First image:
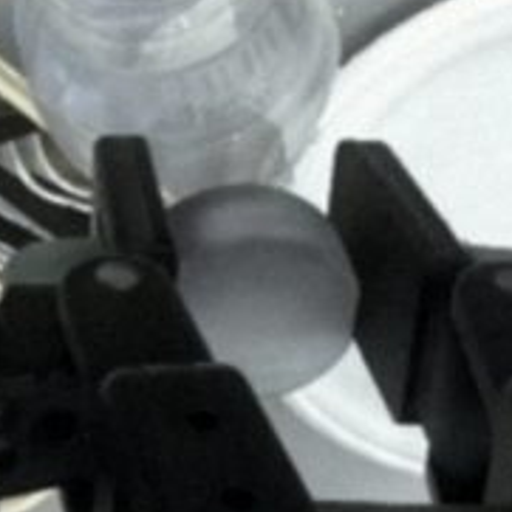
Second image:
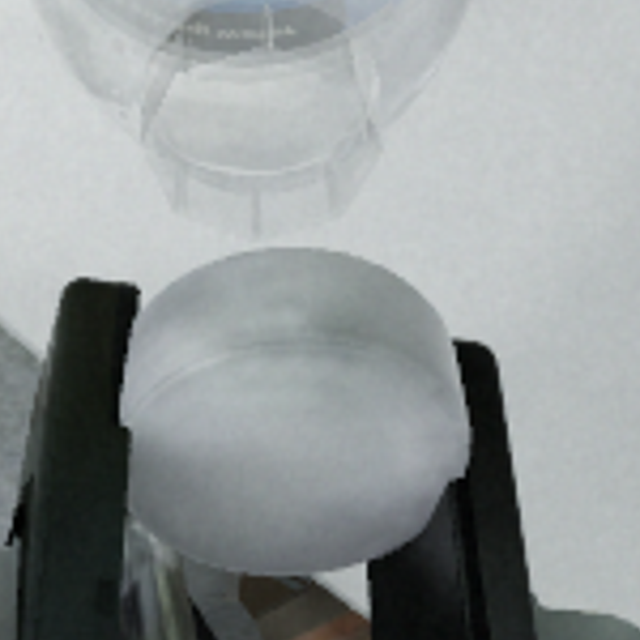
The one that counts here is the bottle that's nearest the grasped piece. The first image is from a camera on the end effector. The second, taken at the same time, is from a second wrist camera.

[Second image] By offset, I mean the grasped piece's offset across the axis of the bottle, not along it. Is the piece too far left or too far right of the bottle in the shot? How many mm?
Right, 0.7 mm
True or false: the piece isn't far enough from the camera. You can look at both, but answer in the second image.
False
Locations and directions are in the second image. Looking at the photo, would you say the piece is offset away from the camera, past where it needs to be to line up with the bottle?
Yes
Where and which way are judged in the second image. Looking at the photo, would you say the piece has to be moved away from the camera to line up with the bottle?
No
